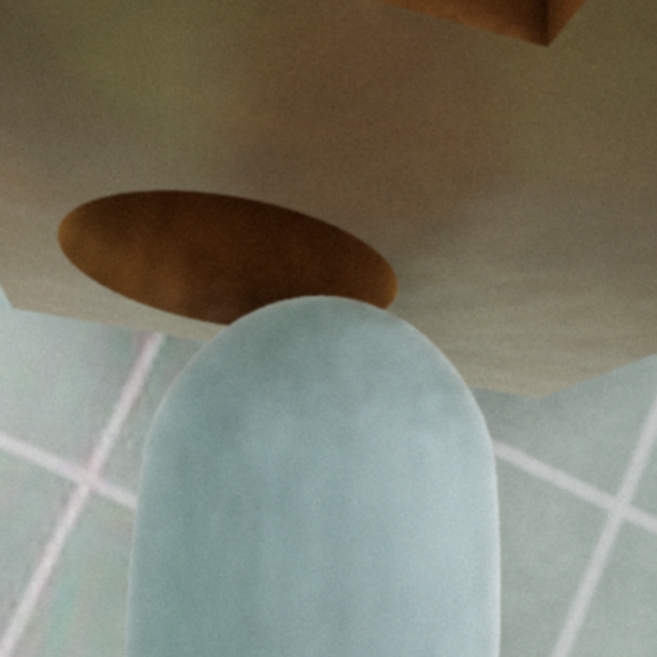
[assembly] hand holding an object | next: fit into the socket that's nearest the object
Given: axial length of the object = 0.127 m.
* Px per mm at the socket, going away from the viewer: 3.8
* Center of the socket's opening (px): [231, 275]
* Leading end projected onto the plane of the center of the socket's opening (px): [327, 287]
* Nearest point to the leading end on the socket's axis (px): [229, 289]
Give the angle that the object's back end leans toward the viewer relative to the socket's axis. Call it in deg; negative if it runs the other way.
-4
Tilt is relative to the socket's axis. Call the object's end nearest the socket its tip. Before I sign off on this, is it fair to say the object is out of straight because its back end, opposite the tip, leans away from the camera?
Yes
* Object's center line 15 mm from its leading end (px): [319, 465]
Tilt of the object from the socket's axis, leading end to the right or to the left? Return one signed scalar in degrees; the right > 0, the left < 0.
-5
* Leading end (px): [326, 301]
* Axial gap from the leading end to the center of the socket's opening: 0.14 cm
